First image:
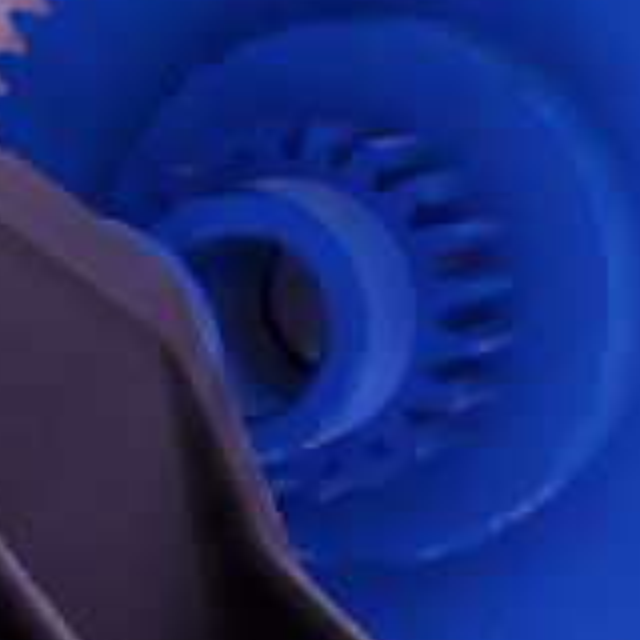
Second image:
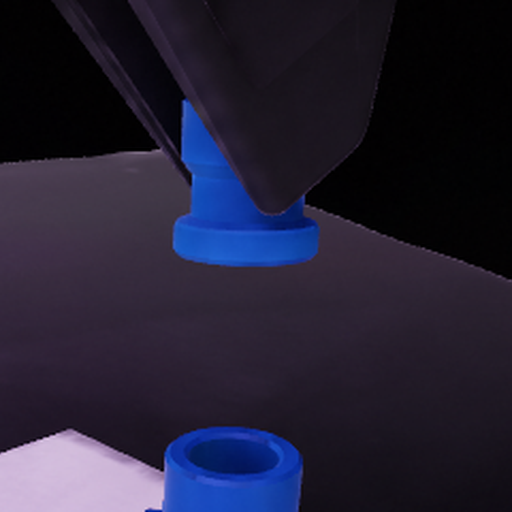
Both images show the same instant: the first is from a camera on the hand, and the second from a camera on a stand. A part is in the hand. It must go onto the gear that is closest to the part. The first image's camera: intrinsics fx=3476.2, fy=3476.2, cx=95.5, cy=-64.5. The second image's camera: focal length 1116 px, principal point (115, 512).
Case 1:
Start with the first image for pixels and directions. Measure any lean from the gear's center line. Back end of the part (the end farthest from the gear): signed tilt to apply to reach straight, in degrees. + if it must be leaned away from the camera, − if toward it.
-5°
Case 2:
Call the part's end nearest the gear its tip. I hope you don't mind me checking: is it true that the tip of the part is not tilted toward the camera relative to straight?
No
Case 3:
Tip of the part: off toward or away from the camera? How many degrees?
Toward, 5°
